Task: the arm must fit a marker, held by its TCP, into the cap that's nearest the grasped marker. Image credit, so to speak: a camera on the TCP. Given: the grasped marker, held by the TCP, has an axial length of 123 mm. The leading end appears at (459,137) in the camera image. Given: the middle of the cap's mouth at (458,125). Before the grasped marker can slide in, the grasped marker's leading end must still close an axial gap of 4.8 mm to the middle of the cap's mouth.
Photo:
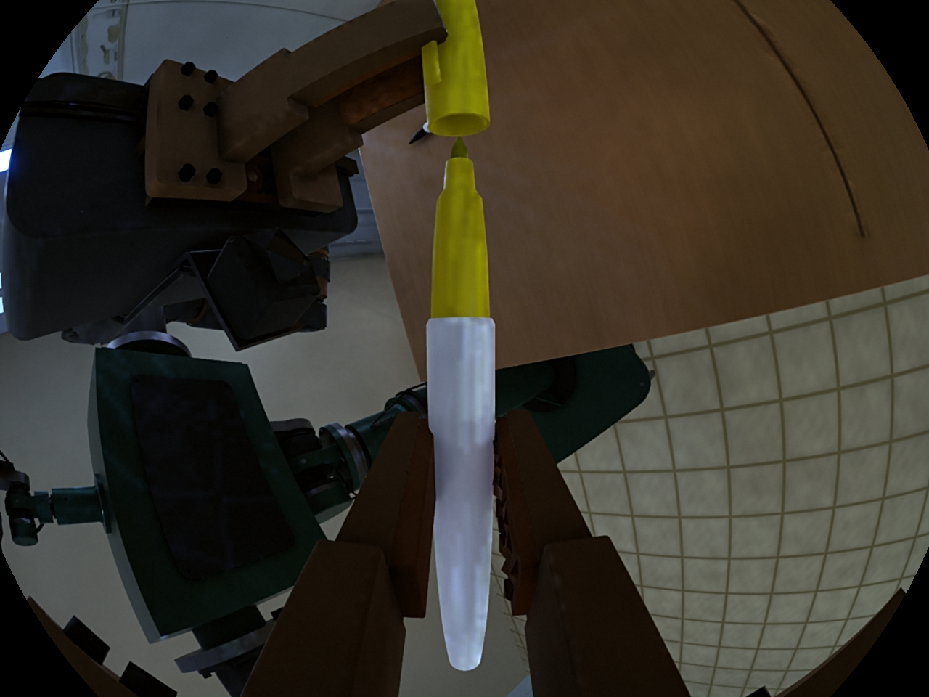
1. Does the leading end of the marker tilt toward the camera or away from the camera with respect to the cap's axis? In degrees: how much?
10° away
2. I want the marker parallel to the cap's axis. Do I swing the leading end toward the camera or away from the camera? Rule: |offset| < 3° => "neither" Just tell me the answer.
Toward
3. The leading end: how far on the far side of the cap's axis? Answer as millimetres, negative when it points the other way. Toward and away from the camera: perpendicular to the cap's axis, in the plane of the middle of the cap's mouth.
-4.3
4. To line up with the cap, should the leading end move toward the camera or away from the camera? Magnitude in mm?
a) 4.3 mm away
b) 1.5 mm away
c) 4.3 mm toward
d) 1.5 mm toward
a
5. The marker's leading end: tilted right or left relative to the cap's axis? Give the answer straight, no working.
Right
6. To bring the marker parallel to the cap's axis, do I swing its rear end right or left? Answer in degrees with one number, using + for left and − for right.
-3
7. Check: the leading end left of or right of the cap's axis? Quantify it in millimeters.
0.1 mm left
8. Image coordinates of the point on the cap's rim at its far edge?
(459,135)
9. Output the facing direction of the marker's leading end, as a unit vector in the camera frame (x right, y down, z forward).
[-0.01, -1.00, -0.04]
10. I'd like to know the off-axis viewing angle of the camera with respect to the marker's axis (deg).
58
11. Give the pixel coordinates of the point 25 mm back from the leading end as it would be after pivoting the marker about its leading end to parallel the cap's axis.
(468,260)
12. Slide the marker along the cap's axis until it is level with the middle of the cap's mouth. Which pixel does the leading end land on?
(457,117)
